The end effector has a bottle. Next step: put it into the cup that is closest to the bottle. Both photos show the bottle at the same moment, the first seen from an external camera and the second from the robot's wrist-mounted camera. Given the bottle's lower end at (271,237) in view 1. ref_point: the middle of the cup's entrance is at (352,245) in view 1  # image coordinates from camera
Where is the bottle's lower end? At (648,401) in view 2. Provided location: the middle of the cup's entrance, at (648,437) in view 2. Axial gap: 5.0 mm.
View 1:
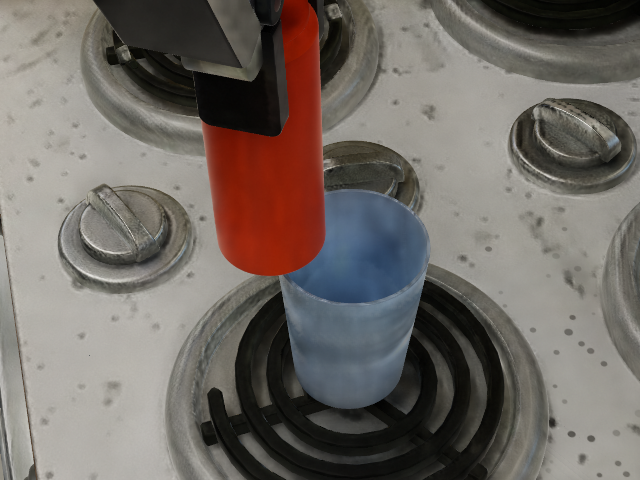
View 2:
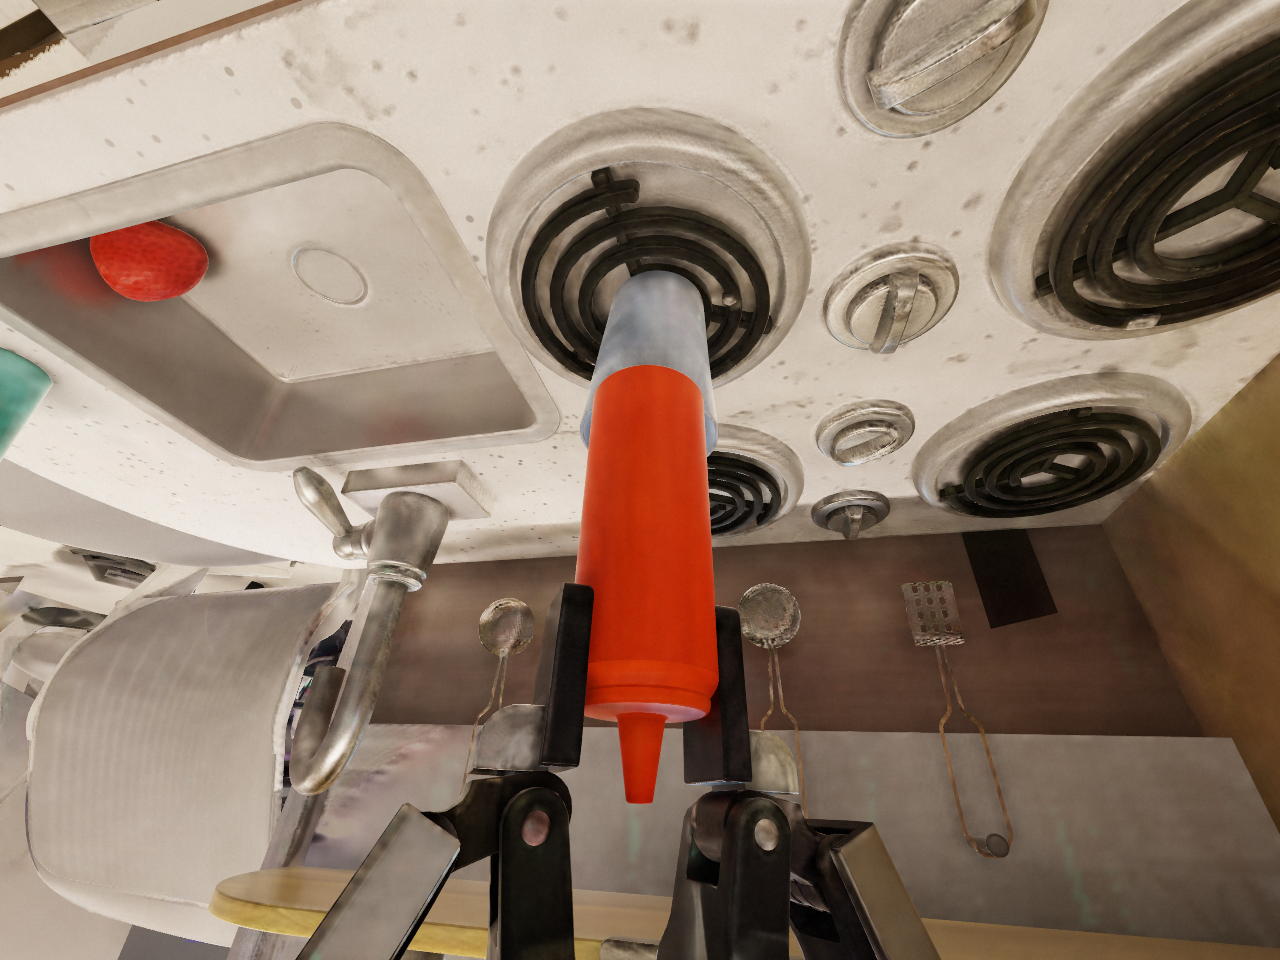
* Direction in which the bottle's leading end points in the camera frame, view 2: [0.03, -0.84, 0.54]

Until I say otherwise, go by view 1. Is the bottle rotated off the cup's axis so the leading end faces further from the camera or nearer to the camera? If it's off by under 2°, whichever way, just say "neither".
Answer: neither
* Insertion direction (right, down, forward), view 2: [0.04, -0.85, 0.53]
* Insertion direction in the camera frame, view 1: [0.02, 0.66, 0.75]
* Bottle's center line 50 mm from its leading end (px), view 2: (645,552)
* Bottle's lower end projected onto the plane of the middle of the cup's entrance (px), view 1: (272,248)
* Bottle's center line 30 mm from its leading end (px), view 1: (265,167)
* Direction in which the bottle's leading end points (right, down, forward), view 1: [0.03, 0.68, 0.74]
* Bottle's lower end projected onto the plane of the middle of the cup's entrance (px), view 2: (649,388)
